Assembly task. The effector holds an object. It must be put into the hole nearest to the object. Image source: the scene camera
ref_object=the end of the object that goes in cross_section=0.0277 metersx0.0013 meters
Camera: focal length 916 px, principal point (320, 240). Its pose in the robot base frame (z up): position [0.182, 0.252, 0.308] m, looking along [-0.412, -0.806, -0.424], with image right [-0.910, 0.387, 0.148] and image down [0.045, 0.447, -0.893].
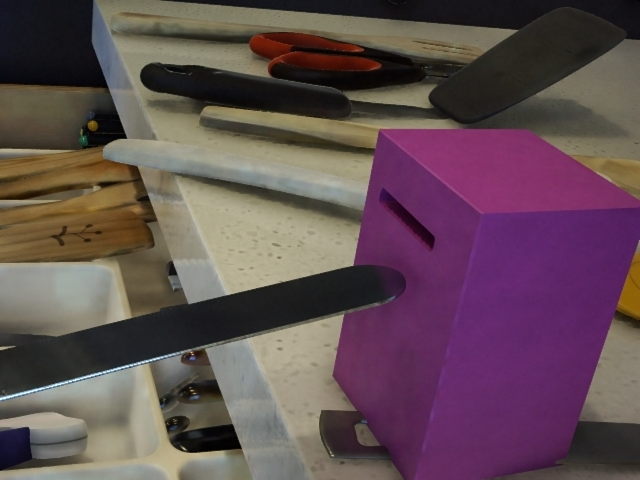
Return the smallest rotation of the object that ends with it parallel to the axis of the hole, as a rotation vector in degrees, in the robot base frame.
[0, -14, 5]

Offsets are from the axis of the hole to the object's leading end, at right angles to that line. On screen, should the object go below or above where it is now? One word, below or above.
above

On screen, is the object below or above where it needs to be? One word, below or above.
below

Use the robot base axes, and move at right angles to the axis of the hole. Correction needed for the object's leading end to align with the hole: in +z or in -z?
+z

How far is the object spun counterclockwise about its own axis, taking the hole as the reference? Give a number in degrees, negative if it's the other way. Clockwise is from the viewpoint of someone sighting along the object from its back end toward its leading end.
11

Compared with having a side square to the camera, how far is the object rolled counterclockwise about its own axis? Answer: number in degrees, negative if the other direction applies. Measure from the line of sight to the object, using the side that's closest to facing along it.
-23

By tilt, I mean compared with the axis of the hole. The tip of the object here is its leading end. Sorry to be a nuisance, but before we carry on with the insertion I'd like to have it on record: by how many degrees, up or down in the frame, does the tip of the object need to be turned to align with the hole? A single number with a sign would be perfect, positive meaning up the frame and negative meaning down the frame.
-10°

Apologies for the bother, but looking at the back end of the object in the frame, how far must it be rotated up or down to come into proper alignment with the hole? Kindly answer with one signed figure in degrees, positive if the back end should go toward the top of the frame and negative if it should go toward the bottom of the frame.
+10°

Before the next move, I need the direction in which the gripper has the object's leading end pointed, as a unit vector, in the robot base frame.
[-0.97, 0.09, 0.24]

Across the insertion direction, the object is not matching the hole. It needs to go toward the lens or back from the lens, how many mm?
Back from the lens, 7.8 mm.

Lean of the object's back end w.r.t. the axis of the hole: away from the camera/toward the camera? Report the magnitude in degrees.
away, 11°
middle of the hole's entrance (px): (405, 218)
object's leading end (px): (401, 275)
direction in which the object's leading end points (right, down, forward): [0.95, -0.22, 0.22]
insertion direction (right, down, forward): [0.91, -0.05, 0.41]
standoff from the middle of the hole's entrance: 6.5 mm
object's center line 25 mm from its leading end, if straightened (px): (313, 281)
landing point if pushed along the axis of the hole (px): (423, 273)
